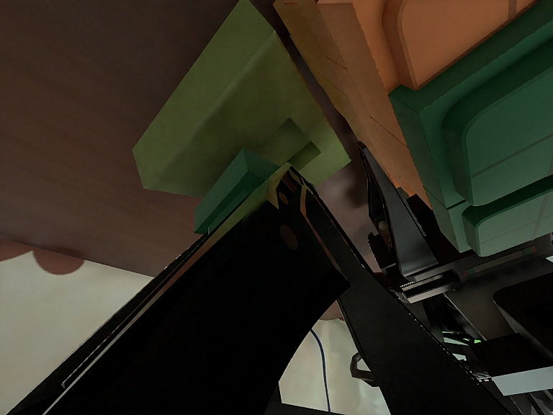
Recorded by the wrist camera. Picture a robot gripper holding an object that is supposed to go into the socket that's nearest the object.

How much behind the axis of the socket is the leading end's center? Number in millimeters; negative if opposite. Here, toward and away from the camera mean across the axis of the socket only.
-8.5

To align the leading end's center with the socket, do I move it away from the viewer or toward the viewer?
Away

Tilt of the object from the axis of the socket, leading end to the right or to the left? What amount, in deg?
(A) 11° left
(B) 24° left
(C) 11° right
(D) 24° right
C

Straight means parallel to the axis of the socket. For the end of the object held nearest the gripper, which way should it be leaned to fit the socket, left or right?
right

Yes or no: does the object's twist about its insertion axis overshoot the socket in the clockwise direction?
No

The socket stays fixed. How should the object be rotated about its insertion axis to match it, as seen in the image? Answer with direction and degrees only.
clockwise 11 degrees

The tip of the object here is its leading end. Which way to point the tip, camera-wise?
Toward the camera.

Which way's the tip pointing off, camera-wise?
Away from the camera.

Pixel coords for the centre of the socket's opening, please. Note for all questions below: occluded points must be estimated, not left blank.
(275, 166)

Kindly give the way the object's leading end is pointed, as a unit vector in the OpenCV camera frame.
[-0.22, -0.79, 0.57]

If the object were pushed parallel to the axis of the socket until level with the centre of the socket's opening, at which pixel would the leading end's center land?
(242, 172)

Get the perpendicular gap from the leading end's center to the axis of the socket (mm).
15.3

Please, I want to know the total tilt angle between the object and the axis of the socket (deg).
19
